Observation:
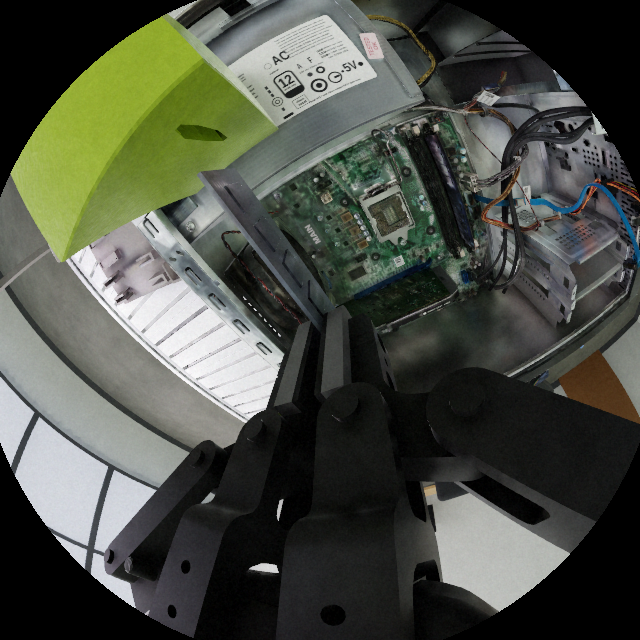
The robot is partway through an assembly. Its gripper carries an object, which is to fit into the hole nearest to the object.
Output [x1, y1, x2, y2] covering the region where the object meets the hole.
[50, 30, 350, 330]
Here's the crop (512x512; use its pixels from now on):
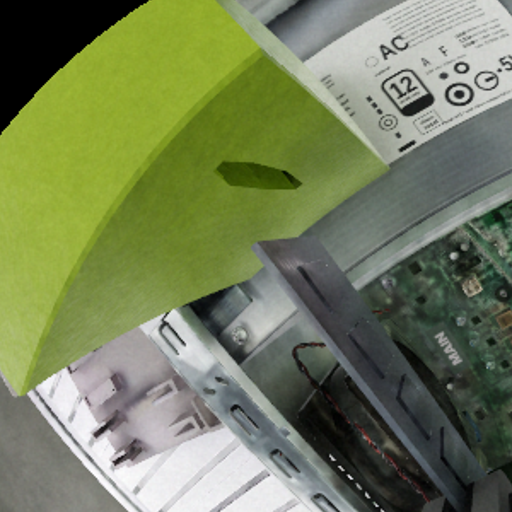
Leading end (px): [289, 240]
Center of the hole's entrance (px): [266, 178]
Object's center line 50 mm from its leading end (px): [445, 450]
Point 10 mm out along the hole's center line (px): [303, 225]
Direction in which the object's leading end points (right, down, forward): [-0.51, -0.67, -0.54]
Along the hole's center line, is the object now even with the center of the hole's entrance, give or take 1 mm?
No
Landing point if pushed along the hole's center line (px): [262, 205]
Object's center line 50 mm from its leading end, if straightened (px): [448, 449]
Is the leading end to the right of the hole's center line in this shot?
No
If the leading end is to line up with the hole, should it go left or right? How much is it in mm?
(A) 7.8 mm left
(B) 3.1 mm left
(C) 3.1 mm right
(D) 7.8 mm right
C
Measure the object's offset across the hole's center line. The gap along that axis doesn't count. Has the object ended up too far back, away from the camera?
Yes
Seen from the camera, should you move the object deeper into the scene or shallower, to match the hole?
Shallower
